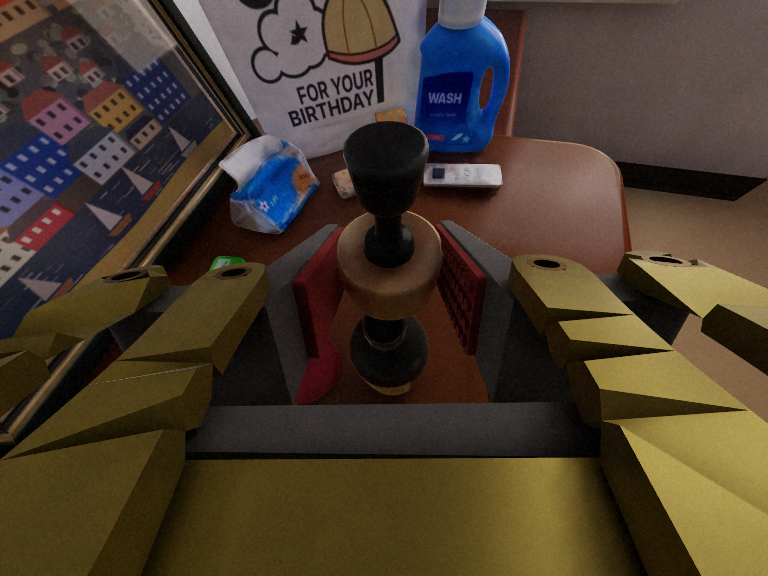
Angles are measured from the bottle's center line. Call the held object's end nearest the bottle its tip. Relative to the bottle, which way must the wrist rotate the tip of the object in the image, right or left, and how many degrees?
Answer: Right, 2 degrees
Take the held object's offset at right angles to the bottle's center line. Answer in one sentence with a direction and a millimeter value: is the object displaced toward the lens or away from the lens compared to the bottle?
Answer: It is displaced 9.0 mm toward the lens.
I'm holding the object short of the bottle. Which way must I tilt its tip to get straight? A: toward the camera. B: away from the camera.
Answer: B
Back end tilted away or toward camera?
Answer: away
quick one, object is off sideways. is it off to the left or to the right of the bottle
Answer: to the right
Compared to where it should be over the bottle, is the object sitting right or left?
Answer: right
